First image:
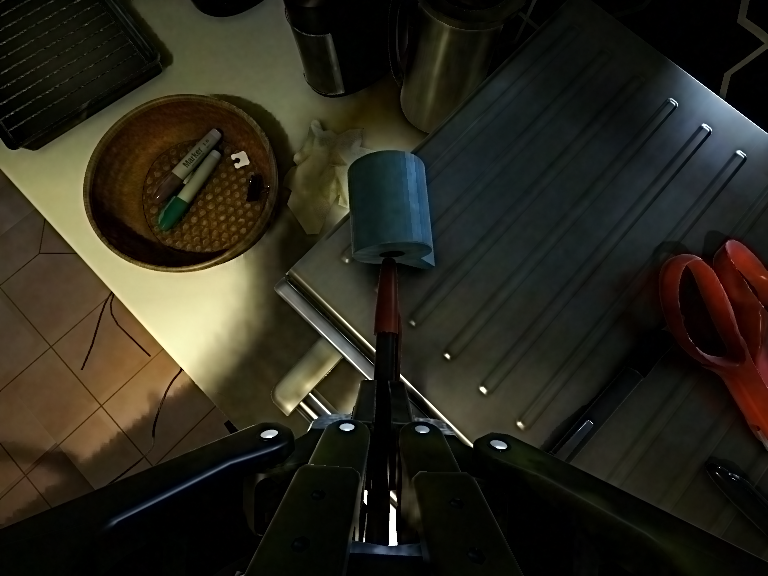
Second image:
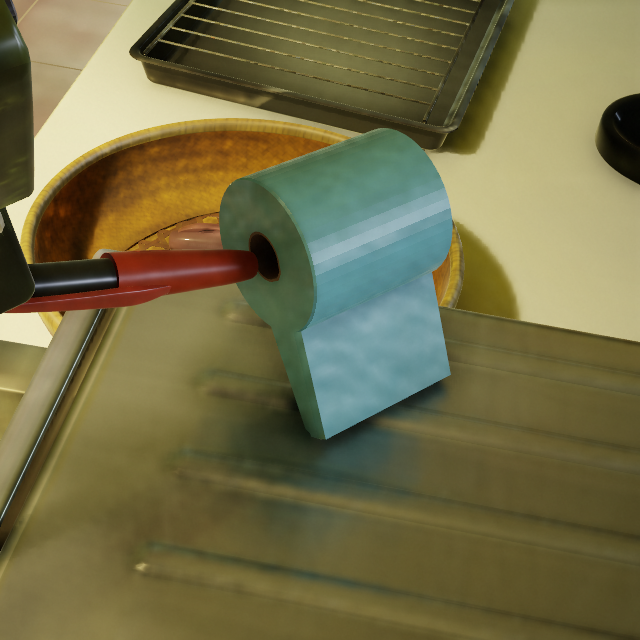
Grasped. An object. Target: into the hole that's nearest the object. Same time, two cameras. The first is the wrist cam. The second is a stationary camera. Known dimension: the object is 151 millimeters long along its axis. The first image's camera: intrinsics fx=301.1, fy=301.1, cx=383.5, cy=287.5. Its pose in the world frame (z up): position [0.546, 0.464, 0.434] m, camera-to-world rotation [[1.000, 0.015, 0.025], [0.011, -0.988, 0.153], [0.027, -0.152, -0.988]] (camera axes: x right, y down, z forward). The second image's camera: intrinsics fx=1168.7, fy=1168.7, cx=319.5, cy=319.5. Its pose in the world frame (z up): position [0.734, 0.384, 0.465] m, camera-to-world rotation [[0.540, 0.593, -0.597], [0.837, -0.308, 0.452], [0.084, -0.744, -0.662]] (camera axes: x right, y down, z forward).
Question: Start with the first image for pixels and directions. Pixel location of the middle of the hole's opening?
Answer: [392, 254]
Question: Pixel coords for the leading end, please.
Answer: [389, 260]
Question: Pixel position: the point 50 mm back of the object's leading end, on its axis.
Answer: [384, 364]
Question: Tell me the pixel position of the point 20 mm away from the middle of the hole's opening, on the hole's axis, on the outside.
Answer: [395, 295]
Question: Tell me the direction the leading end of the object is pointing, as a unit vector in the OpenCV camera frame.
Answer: [0.05, -0.92, 0.38]
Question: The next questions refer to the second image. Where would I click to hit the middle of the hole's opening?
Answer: [264, 257]
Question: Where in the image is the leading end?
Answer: [251, 264]
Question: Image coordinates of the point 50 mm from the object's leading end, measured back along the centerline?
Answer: [51, 282]
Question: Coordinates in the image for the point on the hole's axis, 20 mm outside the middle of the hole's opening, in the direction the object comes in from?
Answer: [193, 286]
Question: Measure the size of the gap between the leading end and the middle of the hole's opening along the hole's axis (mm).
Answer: 2 mm
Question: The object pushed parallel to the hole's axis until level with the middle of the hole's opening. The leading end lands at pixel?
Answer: [259, 261]
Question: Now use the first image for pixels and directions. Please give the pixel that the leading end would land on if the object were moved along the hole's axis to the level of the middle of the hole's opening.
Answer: [388, 255]
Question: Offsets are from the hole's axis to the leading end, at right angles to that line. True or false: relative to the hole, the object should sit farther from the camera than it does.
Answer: False
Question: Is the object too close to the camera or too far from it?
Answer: Too far
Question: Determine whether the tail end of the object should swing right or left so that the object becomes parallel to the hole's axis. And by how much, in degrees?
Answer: Right, 6°
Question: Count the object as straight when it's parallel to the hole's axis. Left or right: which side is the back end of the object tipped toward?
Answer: Left
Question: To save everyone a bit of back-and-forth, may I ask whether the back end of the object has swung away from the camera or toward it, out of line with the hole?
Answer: Toward
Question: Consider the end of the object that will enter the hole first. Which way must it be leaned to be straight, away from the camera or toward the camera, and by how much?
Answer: Toward the camera, 14°
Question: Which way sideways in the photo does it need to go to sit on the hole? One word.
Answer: right
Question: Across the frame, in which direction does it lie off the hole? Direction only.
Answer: left
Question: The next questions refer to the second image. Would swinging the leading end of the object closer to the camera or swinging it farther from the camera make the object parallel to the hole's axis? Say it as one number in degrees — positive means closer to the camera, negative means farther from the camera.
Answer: 5
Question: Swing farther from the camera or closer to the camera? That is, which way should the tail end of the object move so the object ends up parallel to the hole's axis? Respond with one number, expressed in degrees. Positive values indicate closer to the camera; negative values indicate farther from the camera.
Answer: -5
